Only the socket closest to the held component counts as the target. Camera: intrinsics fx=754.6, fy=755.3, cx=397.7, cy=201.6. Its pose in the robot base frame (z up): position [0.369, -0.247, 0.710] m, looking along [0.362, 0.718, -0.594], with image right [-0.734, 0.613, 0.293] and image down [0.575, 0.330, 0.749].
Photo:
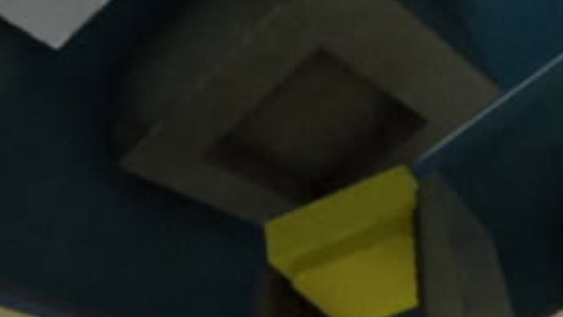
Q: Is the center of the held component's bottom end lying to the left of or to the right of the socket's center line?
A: right

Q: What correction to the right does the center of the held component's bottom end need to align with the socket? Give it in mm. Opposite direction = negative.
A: -3.2
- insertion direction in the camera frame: [-0.29, -0.75, 0.59]
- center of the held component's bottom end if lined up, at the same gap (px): (341, 208)

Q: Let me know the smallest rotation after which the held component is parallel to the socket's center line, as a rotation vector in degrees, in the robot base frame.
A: [-4, -5, 0]

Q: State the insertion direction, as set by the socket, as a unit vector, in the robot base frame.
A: [0.00, 0.00, -1.00]

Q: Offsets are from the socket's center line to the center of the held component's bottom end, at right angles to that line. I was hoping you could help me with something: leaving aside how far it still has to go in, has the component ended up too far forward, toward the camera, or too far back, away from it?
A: back

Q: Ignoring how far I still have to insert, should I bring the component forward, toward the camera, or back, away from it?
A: I should bring it forward.
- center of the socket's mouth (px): (318, 139)
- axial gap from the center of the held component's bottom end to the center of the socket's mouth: 20.0 mm

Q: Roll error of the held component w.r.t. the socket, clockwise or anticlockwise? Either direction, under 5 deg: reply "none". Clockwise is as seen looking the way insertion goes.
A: clockwise

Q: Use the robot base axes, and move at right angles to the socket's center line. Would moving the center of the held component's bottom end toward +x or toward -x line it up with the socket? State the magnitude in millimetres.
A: 2.7 mm -x
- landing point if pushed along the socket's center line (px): (342, 163)
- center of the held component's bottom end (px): (365, 231)
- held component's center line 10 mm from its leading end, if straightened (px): (378, 268)
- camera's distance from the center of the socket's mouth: 16.6 cm
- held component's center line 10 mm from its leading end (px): (373, 270)
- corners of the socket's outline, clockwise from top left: (198, 157), (319, 44), (430, 121), (318, 213)

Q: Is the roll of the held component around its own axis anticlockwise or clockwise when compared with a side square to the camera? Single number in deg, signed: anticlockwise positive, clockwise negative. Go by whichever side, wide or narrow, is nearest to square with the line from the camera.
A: 19
